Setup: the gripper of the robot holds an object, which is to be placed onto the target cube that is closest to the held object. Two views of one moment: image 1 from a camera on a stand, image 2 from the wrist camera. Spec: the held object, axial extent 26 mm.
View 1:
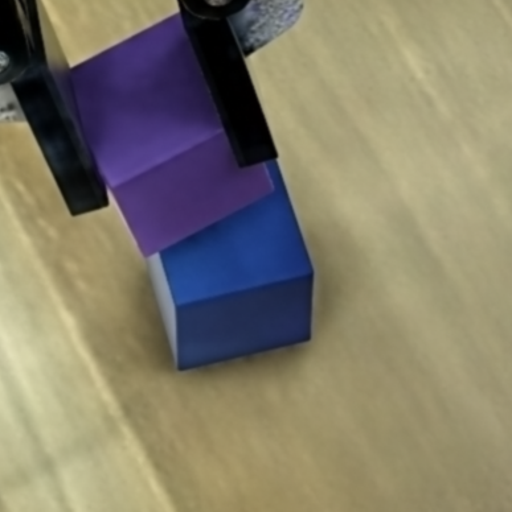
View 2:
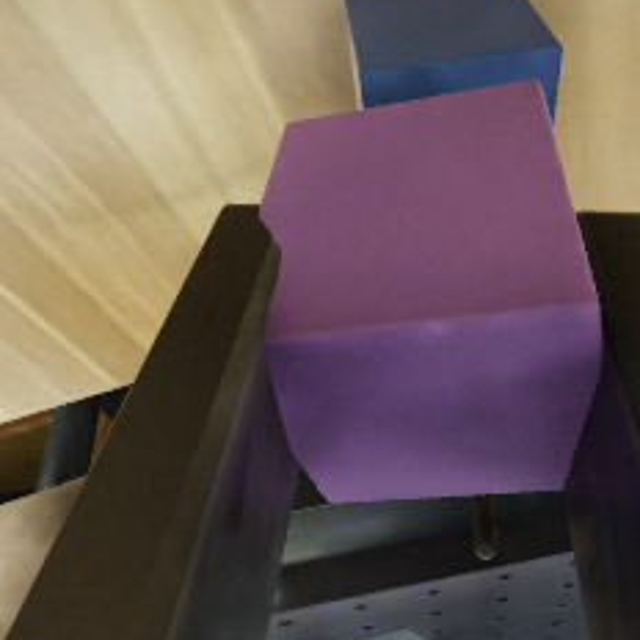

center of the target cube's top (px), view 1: (226, 229)
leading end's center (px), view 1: (179, 171)
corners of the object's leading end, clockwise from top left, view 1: (86, 151), (213, 85), (276, 192), (144, 260)
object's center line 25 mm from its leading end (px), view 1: (147, 98)
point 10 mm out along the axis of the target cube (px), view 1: (226, 200)
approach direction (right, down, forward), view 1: [0.04, 0.53, 0.85]
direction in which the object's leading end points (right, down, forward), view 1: [0.24, 0.50, 0.84]
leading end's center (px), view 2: (433, 191)
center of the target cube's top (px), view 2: (463, 140)
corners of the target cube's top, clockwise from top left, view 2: (358, 73), (566, 44), (547, 193), (375, 221)
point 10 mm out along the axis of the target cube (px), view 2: (483, 192)
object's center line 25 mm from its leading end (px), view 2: (435, 420)
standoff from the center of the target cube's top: 14.0 mm
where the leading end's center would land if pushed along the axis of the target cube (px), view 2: (411, 115)
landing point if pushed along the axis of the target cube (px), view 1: (181, 212)
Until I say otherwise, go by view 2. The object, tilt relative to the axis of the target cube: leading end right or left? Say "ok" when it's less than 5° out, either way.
right
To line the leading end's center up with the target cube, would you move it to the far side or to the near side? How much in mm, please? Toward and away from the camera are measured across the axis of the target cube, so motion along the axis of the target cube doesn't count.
far side, 6.9 mm
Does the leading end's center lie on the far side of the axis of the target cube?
no
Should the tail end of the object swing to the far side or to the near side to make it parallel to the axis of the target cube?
far side
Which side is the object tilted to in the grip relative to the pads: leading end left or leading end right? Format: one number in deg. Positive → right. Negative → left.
0
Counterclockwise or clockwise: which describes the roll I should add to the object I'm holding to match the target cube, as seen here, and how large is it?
Clockwise, 10°.
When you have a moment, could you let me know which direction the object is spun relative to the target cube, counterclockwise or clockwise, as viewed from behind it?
Counterclockwise
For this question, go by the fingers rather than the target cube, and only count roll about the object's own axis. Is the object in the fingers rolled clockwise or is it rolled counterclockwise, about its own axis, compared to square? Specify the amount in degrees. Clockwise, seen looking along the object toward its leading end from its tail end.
counterclockwise, 13°
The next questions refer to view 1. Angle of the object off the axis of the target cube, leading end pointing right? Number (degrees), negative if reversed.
11
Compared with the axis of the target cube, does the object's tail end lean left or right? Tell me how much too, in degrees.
left, 11°
